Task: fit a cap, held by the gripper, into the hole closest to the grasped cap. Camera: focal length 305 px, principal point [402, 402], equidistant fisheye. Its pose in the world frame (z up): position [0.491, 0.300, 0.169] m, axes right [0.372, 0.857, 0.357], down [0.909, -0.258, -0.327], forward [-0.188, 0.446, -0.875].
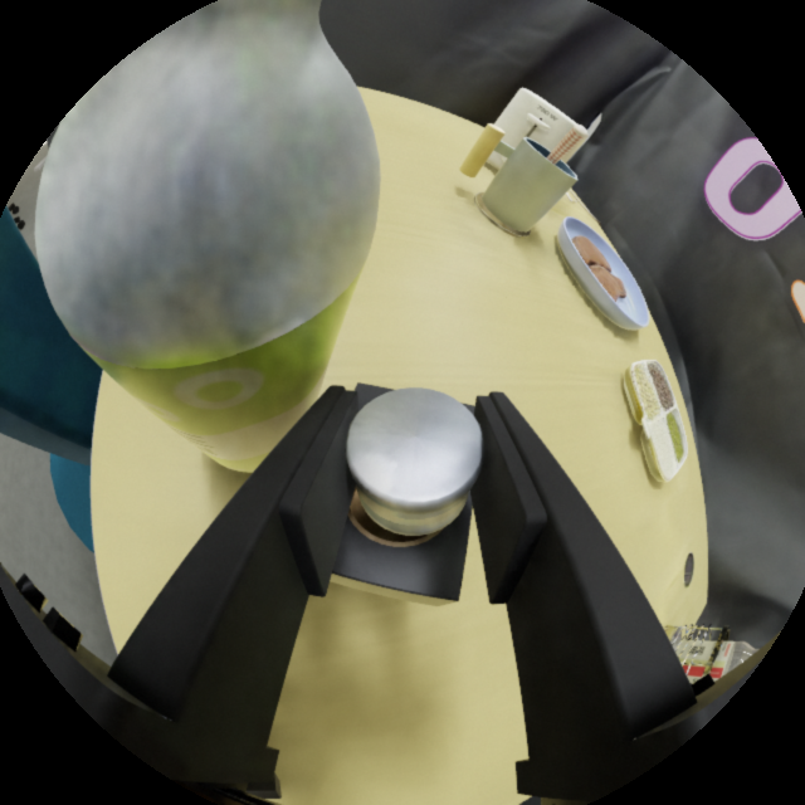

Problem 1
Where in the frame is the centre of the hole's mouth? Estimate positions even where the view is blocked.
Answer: [399, 491]
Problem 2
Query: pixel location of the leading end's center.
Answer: [413, 483]
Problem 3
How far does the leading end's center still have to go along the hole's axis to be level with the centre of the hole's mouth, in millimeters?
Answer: 15.8 mm
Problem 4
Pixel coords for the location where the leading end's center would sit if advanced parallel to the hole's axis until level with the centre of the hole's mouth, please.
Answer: [408, 505]
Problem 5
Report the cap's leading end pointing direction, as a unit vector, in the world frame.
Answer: [0.44, 0.18, -0.88]
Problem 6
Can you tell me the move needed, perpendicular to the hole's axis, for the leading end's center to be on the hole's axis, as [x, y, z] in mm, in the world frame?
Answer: [-4.7, -0.2, -2.3]
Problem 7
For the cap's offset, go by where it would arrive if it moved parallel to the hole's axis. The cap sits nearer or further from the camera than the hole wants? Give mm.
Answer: Nearer, 4.0 mm.
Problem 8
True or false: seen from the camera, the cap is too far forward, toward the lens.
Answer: True
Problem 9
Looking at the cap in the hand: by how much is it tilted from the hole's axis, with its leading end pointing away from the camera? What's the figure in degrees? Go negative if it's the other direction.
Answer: +0.7
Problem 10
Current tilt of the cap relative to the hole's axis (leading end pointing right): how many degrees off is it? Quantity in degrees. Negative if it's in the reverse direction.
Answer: +3.4
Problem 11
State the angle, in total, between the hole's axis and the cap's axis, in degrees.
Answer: 3.5
